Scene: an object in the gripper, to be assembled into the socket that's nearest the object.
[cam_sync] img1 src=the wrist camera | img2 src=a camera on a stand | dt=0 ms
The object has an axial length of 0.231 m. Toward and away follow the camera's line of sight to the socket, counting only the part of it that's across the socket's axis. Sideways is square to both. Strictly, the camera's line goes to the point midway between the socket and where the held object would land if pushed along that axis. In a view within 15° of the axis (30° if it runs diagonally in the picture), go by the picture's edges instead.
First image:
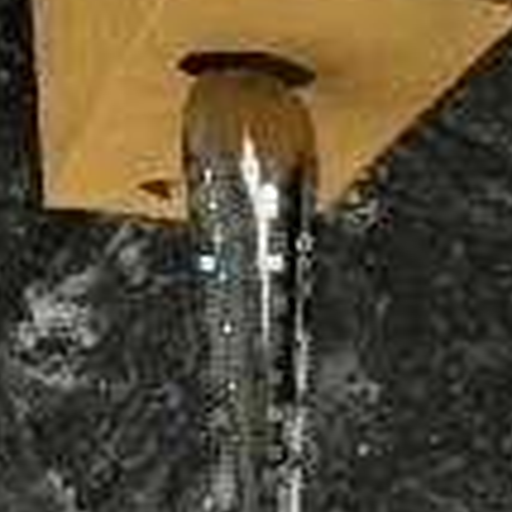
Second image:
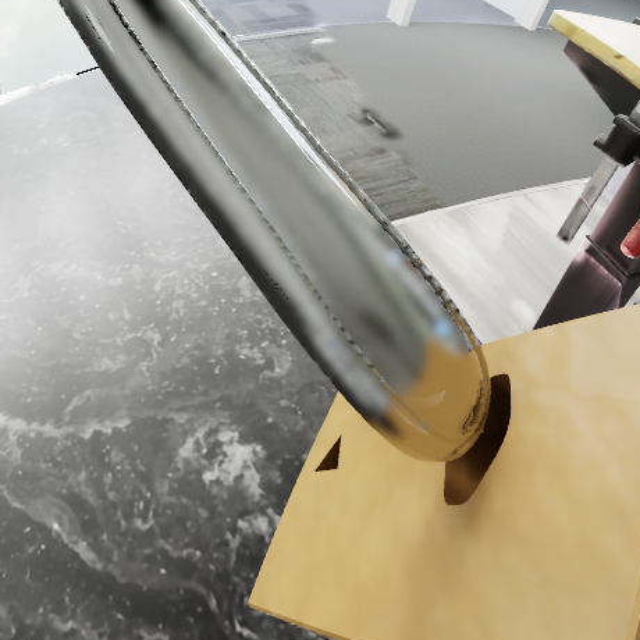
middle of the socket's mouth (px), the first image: x=247, y=70
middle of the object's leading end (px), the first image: x=247, y=74
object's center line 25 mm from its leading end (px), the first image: x=252, y=186
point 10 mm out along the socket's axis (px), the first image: x=253, y=118
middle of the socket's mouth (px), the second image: x=477, y=435
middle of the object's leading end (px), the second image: x=474, y=432
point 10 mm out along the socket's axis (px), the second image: x=430, y=398
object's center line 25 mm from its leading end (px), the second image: x=369, y=305
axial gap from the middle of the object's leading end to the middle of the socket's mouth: 0.8 mm
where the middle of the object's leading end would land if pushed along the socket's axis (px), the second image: x=477, y=435
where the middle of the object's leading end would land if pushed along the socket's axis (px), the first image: x=246, y=70

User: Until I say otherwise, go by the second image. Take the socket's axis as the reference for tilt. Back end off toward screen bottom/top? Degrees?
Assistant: Toward screen top, 9°

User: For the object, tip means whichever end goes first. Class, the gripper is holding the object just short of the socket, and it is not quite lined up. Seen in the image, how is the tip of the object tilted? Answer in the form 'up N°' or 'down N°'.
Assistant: down 9°

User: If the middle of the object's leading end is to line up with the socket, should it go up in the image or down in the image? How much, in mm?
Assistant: 0.1 mm down

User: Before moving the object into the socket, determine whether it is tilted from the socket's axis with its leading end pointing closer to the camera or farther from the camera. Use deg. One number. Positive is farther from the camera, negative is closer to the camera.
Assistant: 2

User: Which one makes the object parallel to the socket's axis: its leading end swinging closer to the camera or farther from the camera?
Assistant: closer

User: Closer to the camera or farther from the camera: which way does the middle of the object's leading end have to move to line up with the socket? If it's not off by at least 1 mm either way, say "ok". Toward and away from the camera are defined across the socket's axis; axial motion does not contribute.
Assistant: ok
